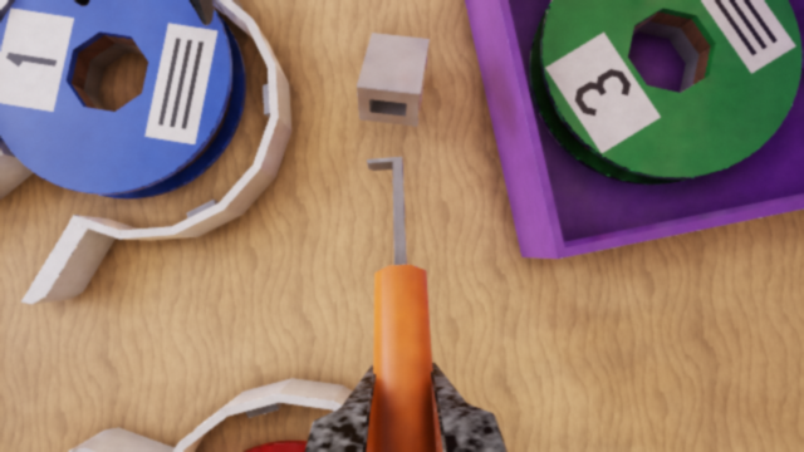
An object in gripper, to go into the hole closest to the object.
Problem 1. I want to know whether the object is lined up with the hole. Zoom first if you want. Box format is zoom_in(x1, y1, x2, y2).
zoom_in(290, 50, 510, 270)
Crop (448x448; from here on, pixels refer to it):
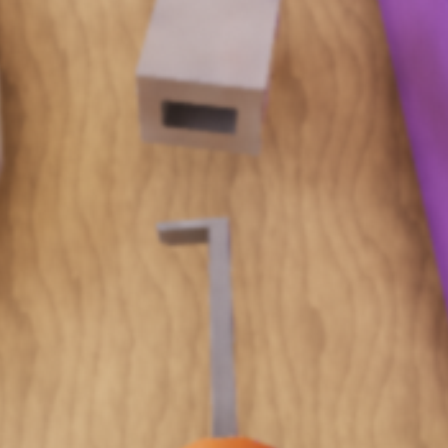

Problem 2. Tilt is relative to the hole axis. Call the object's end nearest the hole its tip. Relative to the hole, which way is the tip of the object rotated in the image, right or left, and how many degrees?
Left, 9 degrees

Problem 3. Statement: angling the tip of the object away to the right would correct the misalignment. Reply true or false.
true

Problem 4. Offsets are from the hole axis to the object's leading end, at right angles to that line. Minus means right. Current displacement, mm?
-3.5 mm

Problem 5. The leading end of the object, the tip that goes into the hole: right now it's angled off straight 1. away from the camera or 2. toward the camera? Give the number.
1

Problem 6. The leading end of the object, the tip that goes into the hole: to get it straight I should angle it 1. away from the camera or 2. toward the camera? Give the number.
2

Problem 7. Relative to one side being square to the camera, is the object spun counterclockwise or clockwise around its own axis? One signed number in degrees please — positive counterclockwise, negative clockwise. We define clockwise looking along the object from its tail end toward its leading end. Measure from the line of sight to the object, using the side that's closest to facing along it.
5

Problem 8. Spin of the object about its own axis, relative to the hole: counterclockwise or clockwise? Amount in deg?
5 deg counterclockwise

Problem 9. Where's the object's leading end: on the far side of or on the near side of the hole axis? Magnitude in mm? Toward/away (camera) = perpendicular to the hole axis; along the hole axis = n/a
2.8 mm to the near side

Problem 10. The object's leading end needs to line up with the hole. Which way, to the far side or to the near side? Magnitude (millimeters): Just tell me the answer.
2.8 mm to the far side

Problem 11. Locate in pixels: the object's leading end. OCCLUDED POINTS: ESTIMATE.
(193, 226)

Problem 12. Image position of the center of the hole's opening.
(199, 117)

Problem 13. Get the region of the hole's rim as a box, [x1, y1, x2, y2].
[160, 99, 237, 134]

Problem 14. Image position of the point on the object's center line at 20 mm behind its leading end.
(194, 311)

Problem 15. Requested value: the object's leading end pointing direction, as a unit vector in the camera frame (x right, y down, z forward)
[-0.03, -0.85, 0.52]

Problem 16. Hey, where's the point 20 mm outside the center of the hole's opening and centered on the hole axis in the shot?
(184, 185)

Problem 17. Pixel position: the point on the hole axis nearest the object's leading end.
(174, 231)

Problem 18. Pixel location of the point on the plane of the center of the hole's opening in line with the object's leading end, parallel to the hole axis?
(216, 111)

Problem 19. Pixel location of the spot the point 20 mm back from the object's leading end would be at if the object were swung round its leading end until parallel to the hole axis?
(176, 310)

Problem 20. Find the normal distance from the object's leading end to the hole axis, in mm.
4.4
